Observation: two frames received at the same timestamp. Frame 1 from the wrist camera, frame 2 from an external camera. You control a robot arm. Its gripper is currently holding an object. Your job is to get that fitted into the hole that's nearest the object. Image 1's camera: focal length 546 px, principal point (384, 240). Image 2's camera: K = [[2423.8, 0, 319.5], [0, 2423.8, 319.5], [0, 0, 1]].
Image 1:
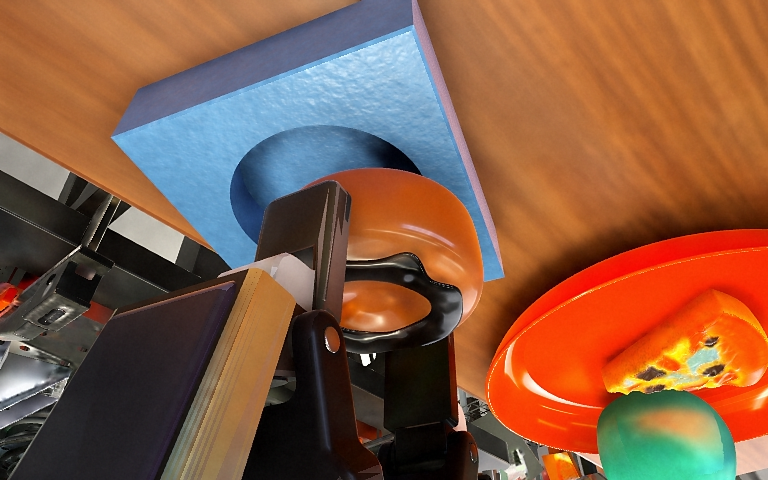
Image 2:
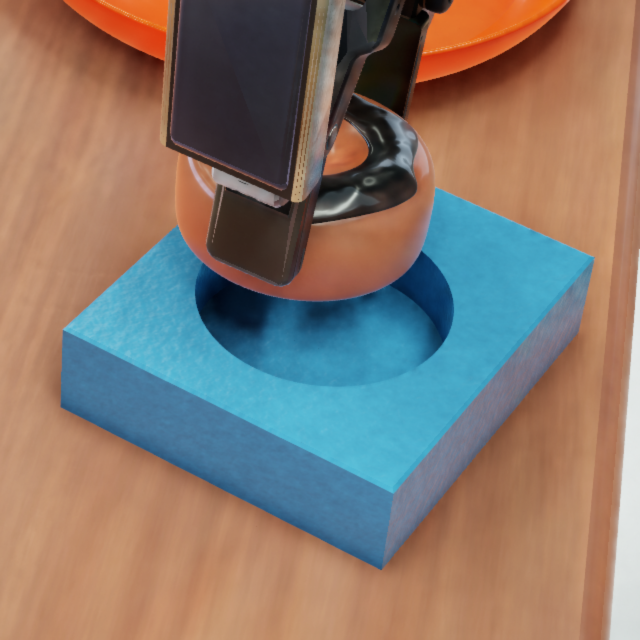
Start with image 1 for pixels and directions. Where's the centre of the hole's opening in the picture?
(330, 208)

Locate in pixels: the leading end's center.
(373, 237)

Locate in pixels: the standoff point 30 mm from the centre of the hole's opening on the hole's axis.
(323, 284)

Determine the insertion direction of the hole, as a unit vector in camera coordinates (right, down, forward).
[0.00, -0.73, 0.68]

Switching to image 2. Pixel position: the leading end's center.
(299, 228)

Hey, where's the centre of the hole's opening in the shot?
(324, 297)

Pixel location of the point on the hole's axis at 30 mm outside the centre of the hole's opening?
(337, 198)

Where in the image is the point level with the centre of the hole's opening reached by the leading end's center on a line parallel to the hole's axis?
(295, 263)

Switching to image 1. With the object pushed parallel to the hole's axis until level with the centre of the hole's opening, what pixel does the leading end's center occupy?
(374, 211)

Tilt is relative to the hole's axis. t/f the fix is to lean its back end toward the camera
true

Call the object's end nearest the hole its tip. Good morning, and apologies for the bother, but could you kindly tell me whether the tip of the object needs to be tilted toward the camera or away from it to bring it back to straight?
Away

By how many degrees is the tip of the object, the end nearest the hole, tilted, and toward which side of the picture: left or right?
2° to the left

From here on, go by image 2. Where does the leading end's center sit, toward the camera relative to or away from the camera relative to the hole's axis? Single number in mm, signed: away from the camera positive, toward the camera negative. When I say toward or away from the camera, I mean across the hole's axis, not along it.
11
